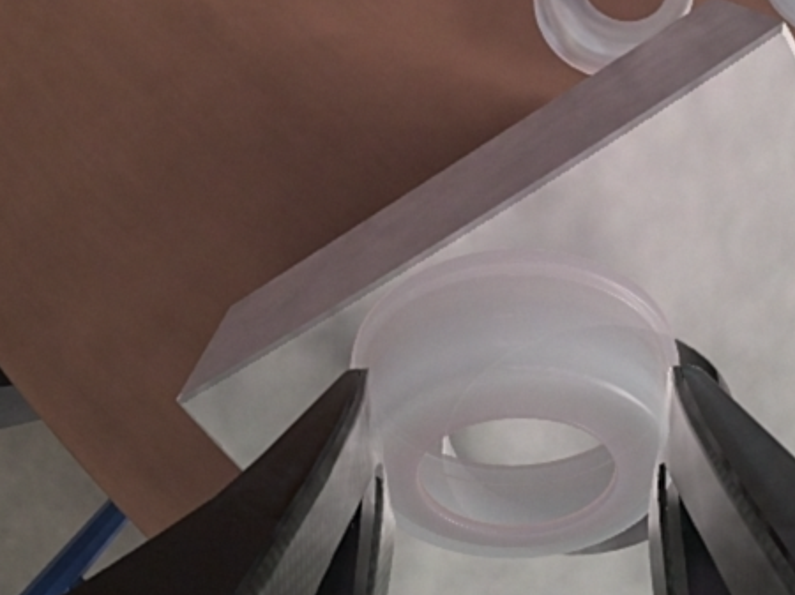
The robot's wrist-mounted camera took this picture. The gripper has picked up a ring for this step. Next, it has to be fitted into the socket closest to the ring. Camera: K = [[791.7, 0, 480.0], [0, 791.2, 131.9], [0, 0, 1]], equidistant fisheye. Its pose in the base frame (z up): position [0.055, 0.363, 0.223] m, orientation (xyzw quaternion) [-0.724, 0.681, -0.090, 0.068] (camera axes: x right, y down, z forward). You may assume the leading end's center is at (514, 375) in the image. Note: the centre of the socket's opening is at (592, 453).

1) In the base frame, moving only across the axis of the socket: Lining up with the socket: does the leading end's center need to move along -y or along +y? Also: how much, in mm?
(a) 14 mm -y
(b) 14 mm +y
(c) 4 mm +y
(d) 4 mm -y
a
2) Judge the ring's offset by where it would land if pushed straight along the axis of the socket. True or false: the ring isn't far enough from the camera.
True
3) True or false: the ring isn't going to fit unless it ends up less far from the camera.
False
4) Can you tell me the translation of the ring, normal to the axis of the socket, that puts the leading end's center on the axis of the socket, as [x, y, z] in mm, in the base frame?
[-15.8, -14.0, -8.5]
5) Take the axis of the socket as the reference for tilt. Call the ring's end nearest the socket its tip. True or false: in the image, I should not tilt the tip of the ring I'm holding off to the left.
False
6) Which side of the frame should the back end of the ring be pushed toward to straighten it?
Right
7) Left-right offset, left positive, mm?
9 mm
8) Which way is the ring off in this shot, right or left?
It's off to the left.
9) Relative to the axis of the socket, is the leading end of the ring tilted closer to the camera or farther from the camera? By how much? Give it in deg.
13° closer
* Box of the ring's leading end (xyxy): [352, 247, 676, 471]
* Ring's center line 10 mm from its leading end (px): (516, 430)
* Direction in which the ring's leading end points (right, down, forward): [0.01, -0.48, 0.88]
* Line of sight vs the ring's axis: 46°
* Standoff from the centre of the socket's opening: 6 mm
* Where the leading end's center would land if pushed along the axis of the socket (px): (512, 353)
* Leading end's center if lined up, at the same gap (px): (597, 476)
